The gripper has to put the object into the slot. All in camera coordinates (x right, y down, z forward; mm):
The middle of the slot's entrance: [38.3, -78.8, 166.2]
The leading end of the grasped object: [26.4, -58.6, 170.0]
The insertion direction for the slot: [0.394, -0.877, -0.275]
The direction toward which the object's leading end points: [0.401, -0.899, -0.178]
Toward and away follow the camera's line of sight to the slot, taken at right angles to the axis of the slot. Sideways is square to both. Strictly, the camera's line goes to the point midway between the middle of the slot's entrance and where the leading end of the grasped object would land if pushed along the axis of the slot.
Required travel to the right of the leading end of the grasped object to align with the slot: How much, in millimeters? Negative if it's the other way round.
2.6

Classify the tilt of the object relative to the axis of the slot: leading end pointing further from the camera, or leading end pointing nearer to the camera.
Further

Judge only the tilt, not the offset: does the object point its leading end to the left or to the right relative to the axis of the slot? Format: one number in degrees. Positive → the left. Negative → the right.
0.2

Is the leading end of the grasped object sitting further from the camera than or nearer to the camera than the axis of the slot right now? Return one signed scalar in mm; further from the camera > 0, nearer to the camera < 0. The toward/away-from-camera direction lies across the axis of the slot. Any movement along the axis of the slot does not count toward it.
-2.8
